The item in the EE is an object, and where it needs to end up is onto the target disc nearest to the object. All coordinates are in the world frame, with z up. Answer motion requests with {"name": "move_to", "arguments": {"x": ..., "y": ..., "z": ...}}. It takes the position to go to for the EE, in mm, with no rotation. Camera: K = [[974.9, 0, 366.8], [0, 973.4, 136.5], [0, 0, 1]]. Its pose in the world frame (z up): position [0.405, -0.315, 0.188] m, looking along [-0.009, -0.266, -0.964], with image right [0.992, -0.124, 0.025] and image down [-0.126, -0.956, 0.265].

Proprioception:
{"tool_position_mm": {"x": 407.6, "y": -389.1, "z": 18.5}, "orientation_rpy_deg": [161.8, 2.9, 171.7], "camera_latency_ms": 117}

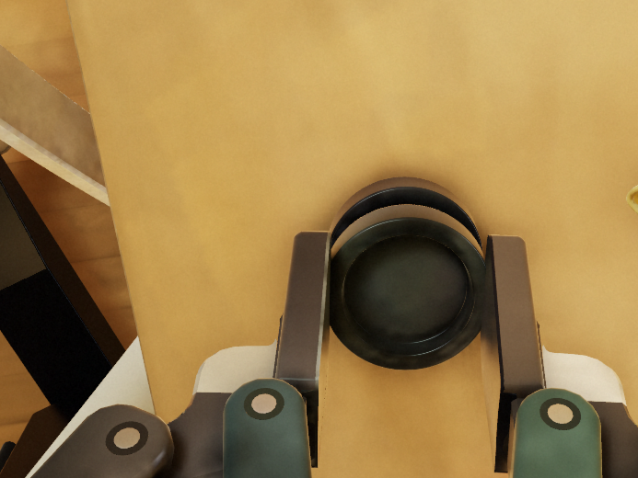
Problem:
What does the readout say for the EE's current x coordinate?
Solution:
407.6
